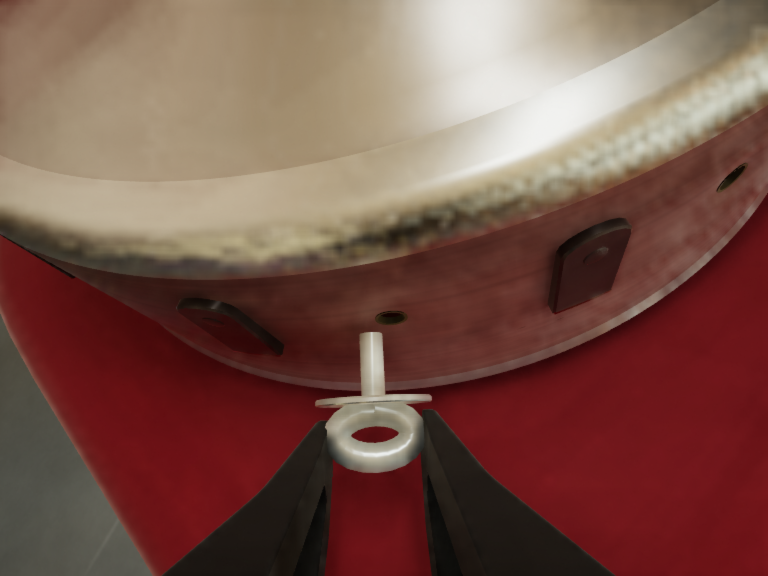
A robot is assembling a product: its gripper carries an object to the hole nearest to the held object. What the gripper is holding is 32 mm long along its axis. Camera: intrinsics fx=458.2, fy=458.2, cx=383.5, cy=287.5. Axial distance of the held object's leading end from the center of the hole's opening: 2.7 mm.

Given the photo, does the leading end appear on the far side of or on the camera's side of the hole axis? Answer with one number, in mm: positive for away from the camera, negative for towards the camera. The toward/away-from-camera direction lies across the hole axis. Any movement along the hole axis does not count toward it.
2.2
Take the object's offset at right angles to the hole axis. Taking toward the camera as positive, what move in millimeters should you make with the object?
2.2 mm
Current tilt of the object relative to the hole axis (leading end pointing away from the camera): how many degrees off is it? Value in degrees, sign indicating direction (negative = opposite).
-12
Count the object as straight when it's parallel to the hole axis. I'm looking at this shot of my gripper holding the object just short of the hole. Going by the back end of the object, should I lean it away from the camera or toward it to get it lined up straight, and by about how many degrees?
Toward the camera, 12°
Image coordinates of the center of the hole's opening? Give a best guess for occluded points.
(391, 318)
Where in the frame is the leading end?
(370, 334)
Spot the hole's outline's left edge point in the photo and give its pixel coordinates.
(378, 319)
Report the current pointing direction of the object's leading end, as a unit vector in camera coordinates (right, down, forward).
[-0.05, -0.96, 0.27]
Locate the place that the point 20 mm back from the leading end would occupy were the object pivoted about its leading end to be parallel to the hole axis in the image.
(374, 417)
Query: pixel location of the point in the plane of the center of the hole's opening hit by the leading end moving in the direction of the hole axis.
(370, 323)
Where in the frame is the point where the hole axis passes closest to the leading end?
(392, 329)
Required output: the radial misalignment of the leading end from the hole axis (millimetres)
5.7
